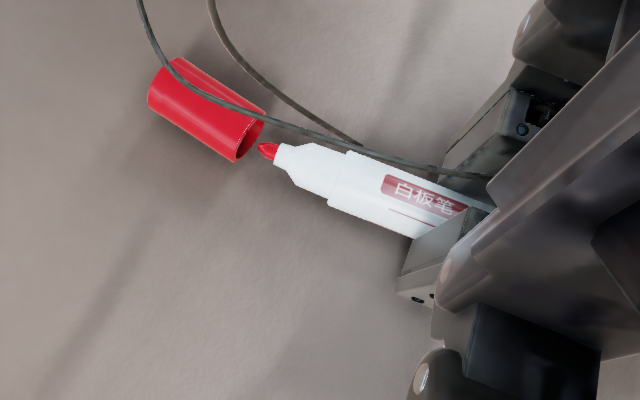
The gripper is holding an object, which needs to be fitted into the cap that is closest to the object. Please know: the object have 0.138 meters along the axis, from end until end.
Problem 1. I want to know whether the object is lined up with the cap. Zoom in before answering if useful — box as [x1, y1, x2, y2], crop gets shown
[210, 70, 370, 230]
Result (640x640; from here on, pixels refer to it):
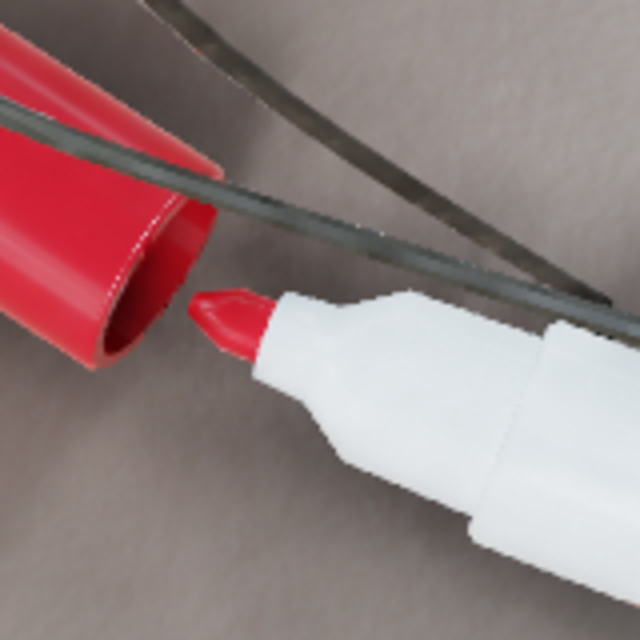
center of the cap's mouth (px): [160, 272]
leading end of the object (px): [192, 303]
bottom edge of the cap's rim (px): [106, 355]
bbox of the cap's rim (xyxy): [103, 187, 216, 355]
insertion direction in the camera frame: [-0.83, -0.55, 0.06]
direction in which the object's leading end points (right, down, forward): [-0.93, -0.37, 0.03]
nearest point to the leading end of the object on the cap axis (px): [192, 293]
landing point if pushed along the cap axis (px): [160, 282]

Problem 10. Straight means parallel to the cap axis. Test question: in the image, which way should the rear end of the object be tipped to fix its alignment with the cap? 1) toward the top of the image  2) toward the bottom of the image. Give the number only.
2

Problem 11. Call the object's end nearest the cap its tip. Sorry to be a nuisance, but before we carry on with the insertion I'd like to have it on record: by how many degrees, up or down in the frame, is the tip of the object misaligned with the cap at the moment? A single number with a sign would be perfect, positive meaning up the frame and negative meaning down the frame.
-12°

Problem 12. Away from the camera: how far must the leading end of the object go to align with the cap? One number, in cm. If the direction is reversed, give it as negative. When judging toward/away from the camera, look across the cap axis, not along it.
-0.2

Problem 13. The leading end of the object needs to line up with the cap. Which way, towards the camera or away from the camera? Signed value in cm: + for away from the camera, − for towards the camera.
-0.2
